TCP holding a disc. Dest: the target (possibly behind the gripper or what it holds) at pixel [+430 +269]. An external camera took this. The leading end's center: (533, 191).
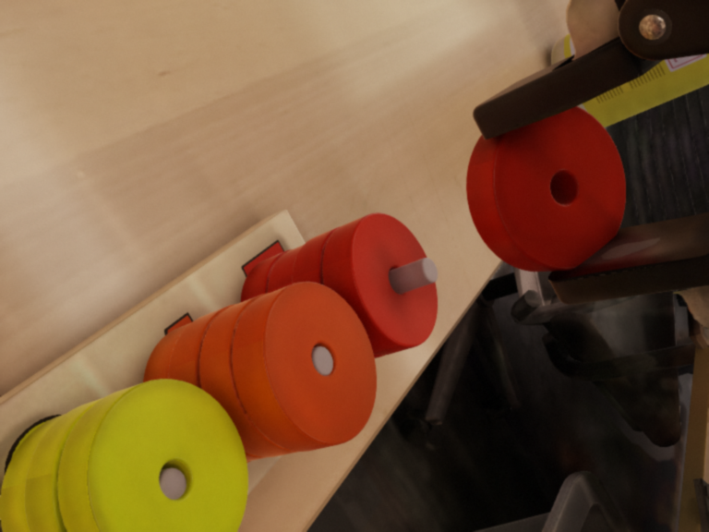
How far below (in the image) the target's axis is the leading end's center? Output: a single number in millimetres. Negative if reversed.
-9.2

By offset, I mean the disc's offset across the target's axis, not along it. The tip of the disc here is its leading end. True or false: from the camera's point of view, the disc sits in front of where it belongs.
True

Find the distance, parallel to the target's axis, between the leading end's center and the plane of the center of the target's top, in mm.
33.8 mm

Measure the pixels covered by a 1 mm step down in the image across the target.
3.9

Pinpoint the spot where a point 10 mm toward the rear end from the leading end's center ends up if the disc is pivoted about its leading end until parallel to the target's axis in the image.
(573, 175)

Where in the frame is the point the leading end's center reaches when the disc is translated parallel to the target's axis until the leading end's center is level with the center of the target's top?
(414, 237)

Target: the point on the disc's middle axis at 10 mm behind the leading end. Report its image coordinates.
(562, 185)

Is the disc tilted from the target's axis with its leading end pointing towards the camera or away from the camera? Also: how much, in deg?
29° away

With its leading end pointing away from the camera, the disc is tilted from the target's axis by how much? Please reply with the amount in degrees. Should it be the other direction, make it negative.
29

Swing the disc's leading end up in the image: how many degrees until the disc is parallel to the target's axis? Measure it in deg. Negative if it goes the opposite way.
-7

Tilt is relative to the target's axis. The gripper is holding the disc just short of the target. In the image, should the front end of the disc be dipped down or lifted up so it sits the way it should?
down
